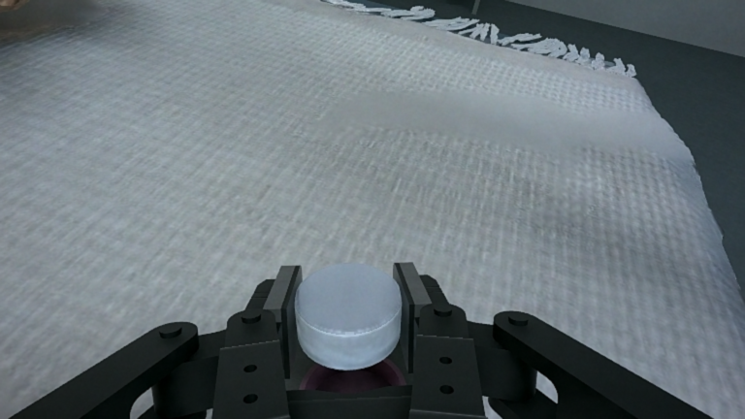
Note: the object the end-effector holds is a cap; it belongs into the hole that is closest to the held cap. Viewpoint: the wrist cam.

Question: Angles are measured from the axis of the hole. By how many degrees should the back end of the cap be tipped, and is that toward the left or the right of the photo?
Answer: 2°, toward the left.
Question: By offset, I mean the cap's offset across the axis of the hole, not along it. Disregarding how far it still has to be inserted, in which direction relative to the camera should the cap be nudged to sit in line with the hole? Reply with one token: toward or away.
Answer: toward
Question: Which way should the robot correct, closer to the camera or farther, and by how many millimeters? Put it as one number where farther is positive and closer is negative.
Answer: -2.6 mm
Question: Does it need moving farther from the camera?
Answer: No.
